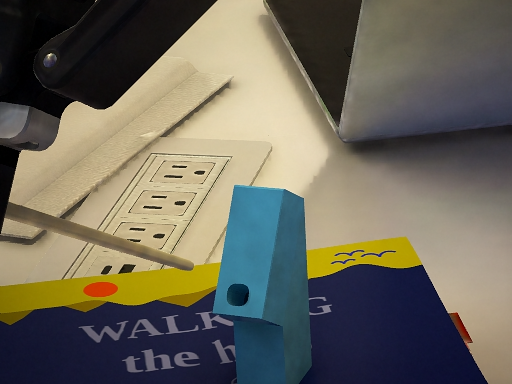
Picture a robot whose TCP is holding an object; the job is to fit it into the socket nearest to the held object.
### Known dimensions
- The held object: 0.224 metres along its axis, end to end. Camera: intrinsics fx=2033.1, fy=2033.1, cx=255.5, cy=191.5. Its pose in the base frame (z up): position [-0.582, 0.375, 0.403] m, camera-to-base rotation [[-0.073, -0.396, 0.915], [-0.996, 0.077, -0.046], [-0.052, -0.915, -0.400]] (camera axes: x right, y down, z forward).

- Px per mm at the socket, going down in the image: 2.9
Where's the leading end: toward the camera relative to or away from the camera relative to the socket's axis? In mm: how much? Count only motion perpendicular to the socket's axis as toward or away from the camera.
Away, 6.8 mm
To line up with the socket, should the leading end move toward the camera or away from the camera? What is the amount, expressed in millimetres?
Toward, 6.8 mm
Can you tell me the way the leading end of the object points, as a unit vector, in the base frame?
[0.69, -0.48, -0.54]
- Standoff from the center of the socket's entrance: 26.1 mm
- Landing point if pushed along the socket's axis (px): [225, 279]
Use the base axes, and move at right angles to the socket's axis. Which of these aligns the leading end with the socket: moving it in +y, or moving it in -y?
-y
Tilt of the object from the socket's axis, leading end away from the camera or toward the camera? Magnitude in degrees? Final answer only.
0°
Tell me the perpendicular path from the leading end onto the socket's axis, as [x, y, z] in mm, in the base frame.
[-5.6, -3.8, -3.6]
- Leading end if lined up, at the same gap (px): [202, 282]
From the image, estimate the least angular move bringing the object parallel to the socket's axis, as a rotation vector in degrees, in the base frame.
[1, 1, 0]
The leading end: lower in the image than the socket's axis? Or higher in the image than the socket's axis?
Higher
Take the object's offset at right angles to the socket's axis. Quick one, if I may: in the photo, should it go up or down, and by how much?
Down, 3.5 mm
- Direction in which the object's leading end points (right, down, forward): [0.46, 0.18, 0.87]
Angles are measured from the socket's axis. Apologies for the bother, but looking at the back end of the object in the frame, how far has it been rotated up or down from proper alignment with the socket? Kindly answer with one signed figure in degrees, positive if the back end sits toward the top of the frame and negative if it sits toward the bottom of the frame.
-2°
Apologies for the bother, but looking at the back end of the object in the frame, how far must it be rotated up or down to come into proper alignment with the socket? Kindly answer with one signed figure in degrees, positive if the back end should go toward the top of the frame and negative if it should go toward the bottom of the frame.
+2°
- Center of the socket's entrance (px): [237, 294]
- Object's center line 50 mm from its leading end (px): [113, 242]
